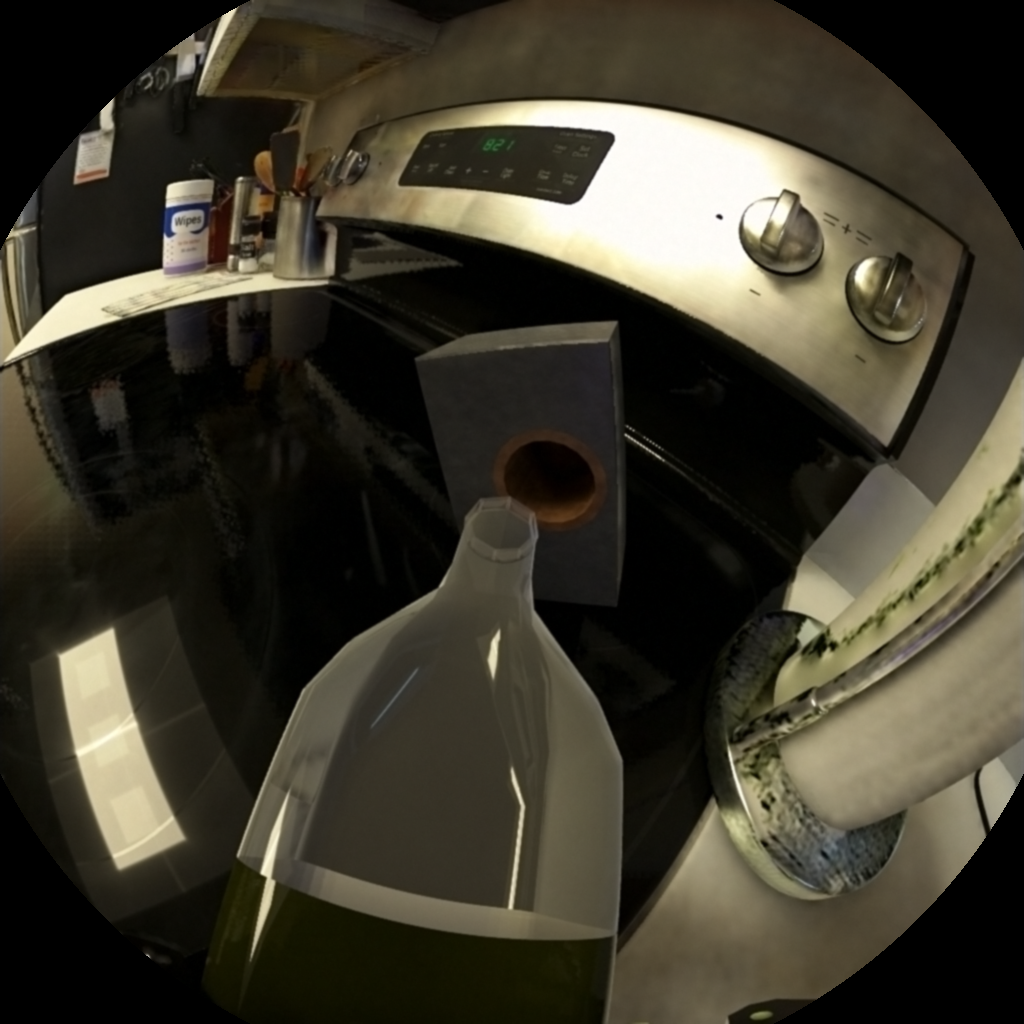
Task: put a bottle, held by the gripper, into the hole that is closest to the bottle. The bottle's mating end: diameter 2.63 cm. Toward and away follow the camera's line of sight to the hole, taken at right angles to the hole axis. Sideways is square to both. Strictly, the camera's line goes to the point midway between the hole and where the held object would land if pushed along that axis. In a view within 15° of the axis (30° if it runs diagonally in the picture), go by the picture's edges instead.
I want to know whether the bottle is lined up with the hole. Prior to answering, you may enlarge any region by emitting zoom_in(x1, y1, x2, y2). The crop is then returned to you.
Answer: zoom_in(200, 370, 660, 830)
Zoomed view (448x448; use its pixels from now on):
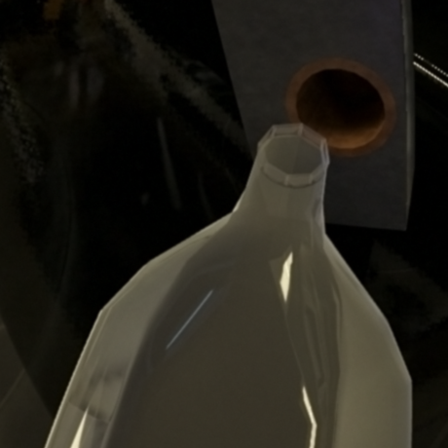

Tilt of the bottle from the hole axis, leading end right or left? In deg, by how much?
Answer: left, 11°

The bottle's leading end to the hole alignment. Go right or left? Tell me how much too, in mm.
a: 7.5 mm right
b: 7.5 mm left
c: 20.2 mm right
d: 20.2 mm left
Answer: a

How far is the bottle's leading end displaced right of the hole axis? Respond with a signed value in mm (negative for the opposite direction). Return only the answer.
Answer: -7.5

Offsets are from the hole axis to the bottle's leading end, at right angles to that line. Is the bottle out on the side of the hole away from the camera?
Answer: Yes

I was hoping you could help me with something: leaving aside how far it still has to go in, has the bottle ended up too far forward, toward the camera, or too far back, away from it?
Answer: back

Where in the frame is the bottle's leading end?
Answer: [294, 151]

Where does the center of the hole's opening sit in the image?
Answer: [339, 110]

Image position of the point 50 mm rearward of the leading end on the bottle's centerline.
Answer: [267, 271]

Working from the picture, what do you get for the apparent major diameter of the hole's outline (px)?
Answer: 91 px

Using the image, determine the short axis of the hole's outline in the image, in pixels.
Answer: 76 px

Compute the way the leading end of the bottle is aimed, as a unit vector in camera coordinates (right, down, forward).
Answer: [0.12, -0.60, 0.79]

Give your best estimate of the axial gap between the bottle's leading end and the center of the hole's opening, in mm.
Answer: 6.5 mm

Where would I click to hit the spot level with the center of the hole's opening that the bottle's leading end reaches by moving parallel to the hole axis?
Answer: [299, 141]

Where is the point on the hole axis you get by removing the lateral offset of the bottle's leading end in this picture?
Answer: [334, 120]

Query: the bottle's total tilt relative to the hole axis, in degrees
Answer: 11°
